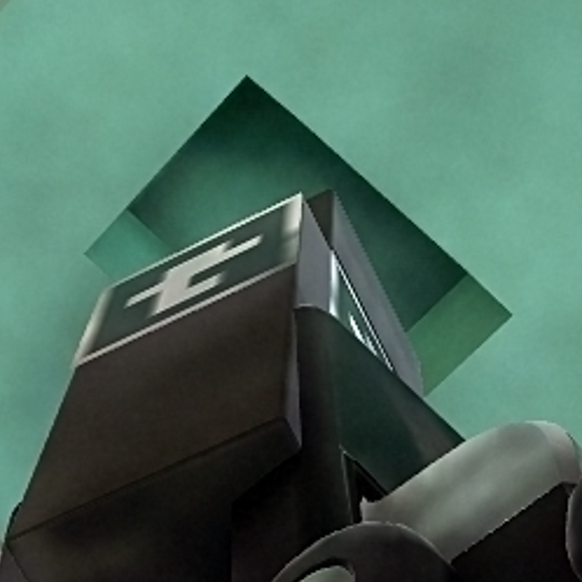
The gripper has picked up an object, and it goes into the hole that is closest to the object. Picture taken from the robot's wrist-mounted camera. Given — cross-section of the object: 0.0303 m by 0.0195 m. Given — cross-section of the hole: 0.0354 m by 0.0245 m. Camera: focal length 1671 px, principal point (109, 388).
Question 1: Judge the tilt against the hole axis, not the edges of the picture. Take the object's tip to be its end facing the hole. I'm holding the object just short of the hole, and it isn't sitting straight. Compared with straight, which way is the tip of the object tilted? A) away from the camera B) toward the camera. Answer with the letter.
A
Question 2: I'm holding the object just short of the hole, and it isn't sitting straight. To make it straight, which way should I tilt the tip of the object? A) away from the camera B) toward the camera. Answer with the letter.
B
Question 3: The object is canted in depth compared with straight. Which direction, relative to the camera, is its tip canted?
Away from the camera
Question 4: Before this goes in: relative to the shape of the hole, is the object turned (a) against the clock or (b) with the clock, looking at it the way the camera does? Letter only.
b
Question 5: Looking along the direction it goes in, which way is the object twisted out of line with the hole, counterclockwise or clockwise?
It's twisted 21° clockwise out of line.
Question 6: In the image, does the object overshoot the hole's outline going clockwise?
Yes.
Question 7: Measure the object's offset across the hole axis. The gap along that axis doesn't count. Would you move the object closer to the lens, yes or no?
Yes
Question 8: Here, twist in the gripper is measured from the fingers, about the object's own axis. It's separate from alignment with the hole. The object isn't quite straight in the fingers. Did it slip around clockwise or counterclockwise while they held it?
It slipped around clockwise, 14 degrees.
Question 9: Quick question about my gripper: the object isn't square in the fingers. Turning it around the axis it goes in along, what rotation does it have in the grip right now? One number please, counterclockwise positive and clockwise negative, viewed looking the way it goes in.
-14°
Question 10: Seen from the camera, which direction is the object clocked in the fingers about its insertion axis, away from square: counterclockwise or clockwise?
clockwise
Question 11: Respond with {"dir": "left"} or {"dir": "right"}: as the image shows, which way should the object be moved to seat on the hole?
{"dir": "right"}
